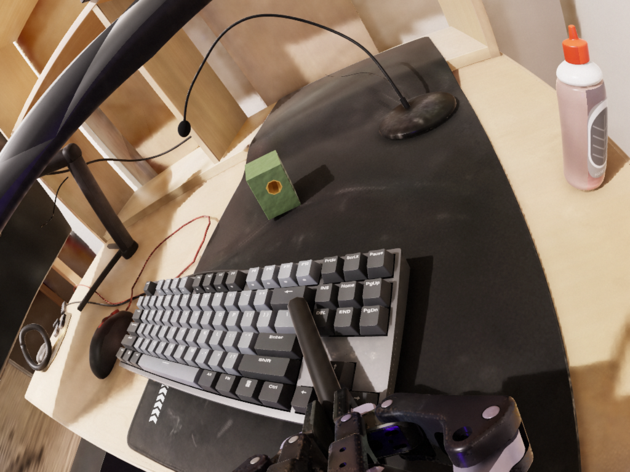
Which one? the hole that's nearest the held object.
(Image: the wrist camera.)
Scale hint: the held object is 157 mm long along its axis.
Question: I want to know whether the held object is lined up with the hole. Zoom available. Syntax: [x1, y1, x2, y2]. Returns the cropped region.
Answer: [160, 120, 400, 360]
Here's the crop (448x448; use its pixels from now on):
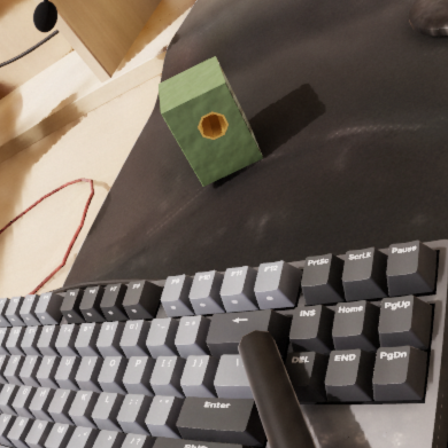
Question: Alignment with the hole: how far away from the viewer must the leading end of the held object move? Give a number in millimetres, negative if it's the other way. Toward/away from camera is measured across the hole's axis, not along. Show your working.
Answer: Leading end at [255, 341], hole at [213, 125]
Gap along the axis ≈ 185.6 mm
Pushed straight in, it lands at [203, 134]
Its miss has a component of 6.1 px away from the viewer
Scale that way ≈ 1.39 px/mm
Offset = 6.1 / 1.39 = 4.4 mm
Final answer: -4.4
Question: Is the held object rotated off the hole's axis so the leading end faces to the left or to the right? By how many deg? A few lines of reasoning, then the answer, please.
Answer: Leading end at [255, 341]
50 mm back along its center line: [291, 442]
If it were straight, that would be at [283, 444]
The difference has a component of 8.6 px to the right
At about 2.97 px/mm, that's 8.6 / 2.97 = 2.9 mm
Its rear end leans asin(2.9 / 50) = 3° that way, so its leading end points to the left
Final answer: 3° left
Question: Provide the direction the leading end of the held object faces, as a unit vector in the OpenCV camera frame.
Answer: [-0.28, -0.54, 0.79]
